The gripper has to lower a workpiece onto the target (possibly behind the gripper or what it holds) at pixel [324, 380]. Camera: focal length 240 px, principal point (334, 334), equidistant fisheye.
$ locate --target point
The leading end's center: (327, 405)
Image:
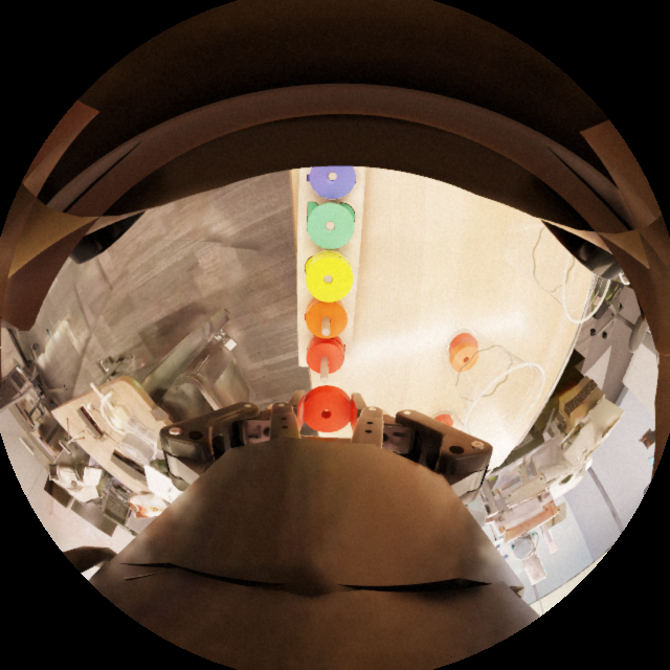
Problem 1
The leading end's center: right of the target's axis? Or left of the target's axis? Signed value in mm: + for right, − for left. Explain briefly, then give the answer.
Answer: Leading end at (327, 405), target at (324, 380)
Gap along the axis ≈ 31.0 mm
Pushed straight on, it lands at (326, 380)
Its miss has a component of 2.6 px right
Scale that way ≈ 1.17 px/mm
Offset = 2.6 / 1.17 = 2.2 mm
So: 2.2
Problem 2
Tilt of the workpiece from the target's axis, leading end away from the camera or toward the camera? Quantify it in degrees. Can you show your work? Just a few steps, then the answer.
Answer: If it were straight, the workpiece would be seen about 46° from end-on
It's seen about 34° from end-on
Its back end leans 46 - 34 = 12° toward the camera, so its leading end points away from the camera
So: 12° away
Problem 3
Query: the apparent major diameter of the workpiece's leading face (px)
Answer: 49
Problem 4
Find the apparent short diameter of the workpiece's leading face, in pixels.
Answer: 40
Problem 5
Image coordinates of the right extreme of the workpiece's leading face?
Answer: (351, 405)
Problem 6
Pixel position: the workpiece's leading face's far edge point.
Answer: (327, 424)
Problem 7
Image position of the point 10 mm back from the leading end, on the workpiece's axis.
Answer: (327, 413)
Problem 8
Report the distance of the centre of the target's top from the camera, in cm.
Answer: 20.7 cm
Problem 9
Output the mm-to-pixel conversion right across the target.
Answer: 1.2
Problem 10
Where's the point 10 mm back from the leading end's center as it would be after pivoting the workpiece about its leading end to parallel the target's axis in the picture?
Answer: (327, 415)
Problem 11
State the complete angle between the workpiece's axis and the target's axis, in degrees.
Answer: 12
